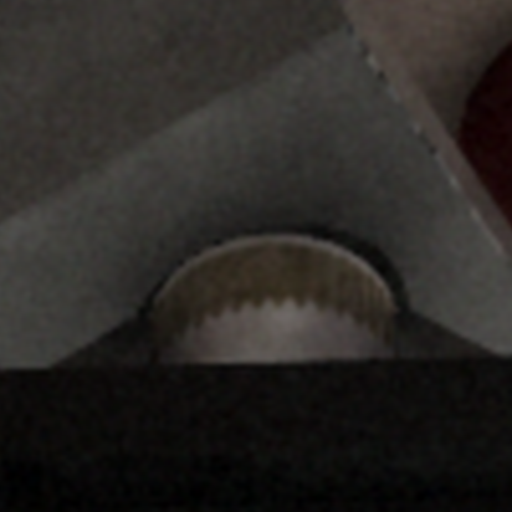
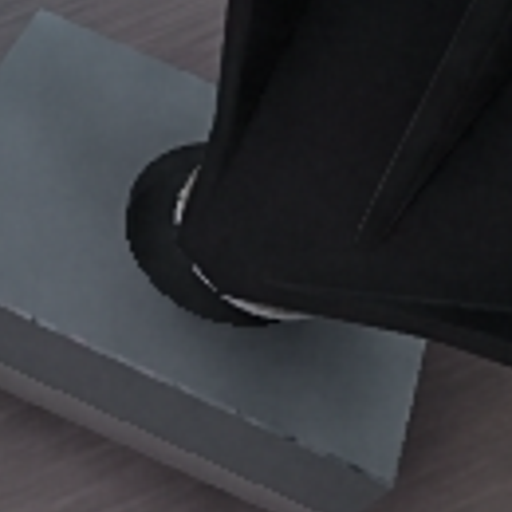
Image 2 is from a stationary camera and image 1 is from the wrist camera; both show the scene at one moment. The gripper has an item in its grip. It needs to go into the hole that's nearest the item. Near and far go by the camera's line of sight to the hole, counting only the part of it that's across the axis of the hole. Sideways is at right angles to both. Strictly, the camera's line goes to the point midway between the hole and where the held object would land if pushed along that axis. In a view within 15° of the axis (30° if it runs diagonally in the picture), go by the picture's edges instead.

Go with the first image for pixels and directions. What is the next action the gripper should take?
Swing the item's rear end 7.6° right and 2.3° away from the camera, pivoting on its leading end. Shift the item 5.7 mm away from the camera. Then guide it straight in.
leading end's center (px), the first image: x=273, y=329
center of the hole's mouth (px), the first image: x=272, y=335
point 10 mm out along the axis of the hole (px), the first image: x=286, y=403
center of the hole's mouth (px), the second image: x=231, y=228
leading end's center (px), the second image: x=264, y=238
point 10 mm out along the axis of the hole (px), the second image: x=249, y=194
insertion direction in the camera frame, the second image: [-0.19, 0.56, 0.81]
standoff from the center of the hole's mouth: 4.0 mm
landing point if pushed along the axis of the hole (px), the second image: x=256, y=251
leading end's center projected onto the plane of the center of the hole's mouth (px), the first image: x=267, y=302
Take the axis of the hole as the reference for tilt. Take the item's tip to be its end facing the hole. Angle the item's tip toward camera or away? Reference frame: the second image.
away
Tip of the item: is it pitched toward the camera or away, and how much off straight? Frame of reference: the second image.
Toward, 6.7°
